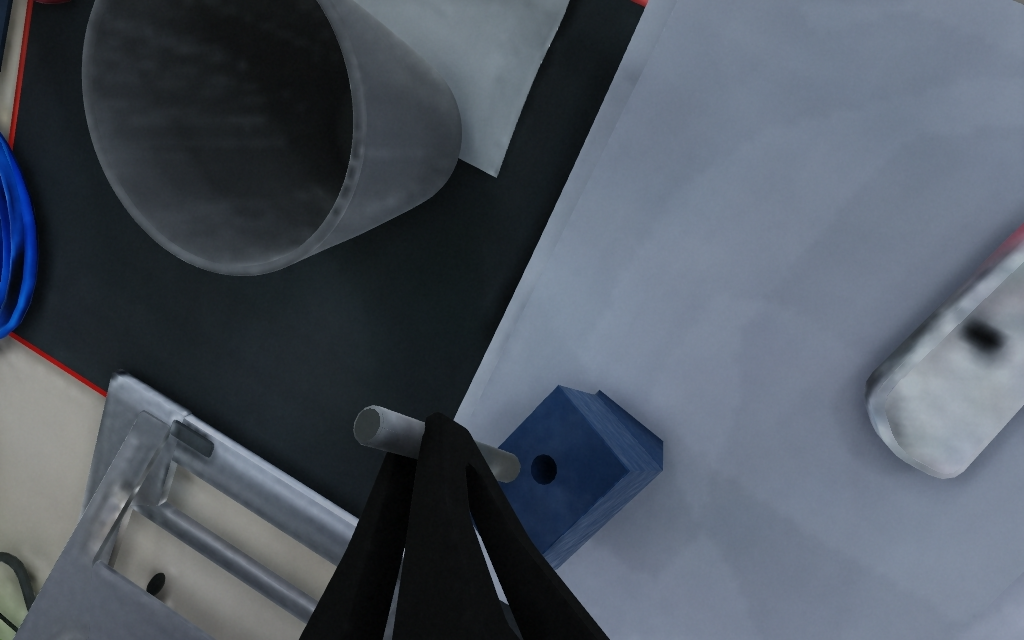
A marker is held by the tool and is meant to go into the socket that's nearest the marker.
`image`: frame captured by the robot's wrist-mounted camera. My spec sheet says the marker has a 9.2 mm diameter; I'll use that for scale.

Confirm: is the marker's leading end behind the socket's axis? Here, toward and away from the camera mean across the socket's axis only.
yes
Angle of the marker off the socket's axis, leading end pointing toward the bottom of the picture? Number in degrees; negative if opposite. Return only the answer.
8
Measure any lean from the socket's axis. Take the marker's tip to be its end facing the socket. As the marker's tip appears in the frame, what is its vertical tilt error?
Tip tilted down
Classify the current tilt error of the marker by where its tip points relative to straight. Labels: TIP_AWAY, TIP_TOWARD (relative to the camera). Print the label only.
TIP_AWAY
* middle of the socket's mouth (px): [543, 469]
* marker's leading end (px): [508, 468]
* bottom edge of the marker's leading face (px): [507, 483]
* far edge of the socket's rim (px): [530, 469]
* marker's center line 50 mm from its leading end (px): [409, 437]
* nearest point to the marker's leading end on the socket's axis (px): [512, 469]
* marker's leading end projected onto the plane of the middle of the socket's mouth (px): [540, 468]
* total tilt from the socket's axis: 9 degrees
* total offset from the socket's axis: 1.5 mm
